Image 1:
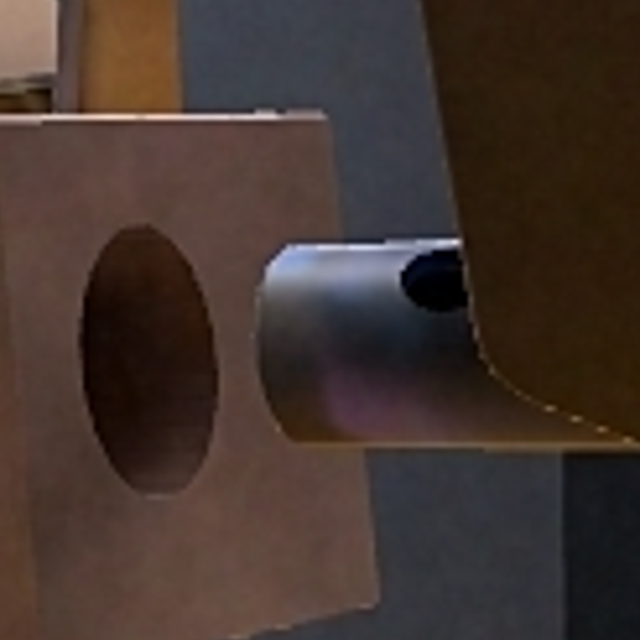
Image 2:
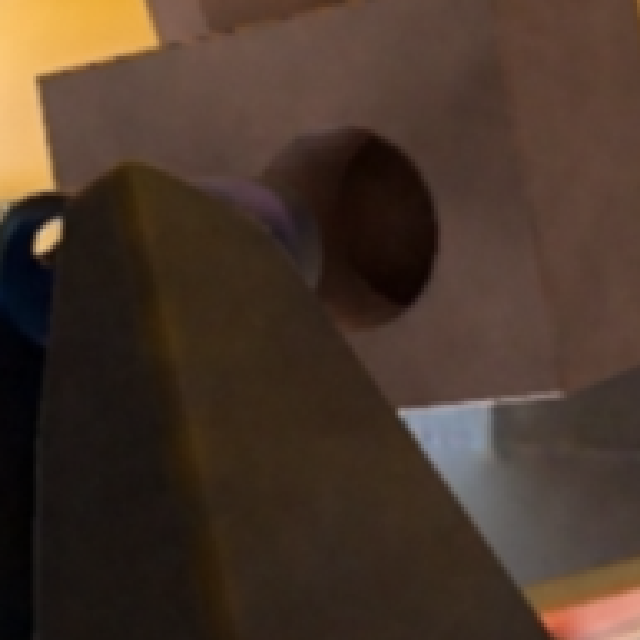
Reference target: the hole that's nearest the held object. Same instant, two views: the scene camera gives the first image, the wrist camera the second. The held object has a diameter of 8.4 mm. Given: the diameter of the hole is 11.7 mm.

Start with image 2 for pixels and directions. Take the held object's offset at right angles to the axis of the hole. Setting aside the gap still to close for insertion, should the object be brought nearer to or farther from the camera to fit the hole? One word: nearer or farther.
nearer
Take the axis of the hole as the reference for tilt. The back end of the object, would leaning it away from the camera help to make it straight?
No
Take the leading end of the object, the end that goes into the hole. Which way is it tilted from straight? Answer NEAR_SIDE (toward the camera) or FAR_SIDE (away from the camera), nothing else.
NEAR_SIDE
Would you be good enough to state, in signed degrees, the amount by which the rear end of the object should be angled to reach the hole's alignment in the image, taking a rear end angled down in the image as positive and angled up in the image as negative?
+2°
